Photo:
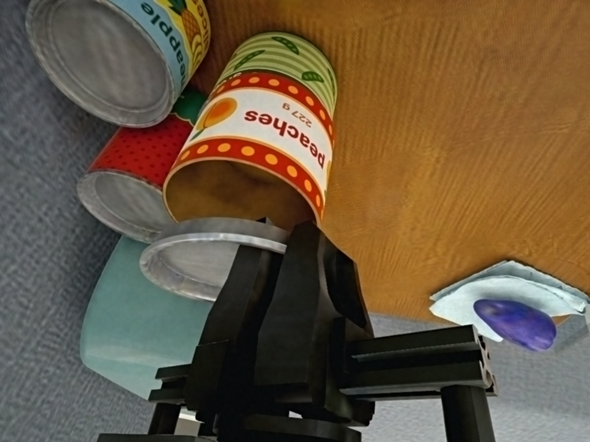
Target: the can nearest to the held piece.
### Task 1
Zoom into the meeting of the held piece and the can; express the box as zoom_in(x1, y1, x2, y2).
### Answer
zoom_in(100, 40, 430, 370)
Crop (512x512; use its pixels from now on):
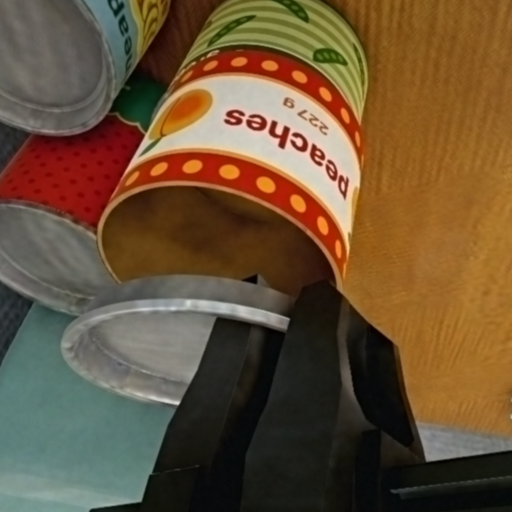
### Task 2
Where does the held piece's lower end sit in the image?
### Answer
(213, 337)
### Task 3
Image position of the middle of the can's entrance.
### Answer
(219, 274)
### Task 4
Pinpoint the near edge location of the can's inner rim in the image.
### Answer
(244, 195)
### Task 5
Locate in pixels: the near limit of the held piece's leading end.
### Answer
(237, 279)
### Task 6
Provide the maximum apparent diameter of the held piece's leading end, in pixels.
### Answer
253
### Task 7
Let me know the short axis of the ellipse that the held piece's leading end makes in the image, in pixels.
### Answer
103
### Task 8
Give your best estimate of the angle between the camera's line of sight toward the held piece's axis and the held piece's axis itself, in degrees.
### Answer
66.3
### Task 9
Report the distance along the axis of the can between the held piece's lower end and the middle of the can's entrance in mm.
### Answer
18.5 mm
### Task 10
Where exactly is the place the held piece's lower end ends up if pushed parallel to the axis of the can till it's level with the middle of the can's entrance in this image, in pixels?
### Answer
(232, 279)
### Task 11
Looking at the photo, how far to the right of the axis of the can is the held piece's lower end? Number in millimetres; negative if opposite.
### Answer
3.7
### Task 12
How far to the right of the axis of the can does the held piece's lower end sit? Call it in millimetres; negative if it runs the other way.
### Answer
3.7
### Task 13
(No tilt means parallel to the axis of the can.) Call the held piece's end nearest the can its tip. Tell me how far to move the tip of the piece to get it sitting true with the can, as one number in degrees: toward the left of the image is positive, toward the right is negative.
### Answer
-9.5°
